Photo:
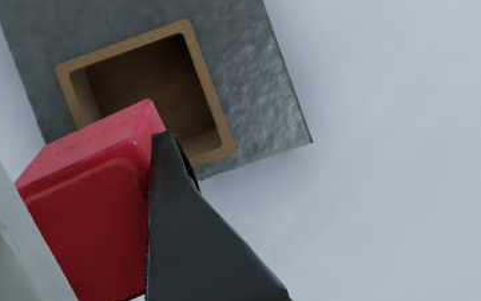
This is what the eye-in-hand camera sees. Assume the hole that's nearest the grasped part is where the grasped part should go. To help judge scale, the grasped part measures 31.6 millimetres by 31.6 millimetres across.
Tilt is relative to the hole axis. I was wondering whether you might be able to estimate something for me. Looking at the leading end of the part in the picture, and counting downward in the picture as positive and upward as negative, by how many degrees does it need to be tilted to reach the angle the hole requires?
+2°
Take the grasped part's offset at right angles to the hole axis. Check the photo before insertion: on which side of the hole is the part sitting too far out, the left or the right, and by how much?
The left, 4.3 mm
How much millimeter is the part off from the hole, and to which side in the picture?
4.3 mm to the left
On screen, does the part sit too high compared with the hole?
No
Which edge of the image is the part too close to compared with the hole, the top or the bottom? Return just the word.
bottom
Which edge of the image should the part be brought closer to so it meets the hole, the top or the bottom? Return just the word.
top
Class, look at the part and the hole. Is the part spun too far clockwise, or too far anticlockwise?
anticlockwise
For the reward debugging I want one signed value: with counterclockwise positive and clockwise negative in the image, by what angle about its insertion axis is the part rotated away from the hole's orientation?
6°
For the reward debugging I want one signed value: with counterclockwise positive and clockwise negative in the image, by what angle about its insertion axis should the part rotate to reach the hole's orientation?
-6°
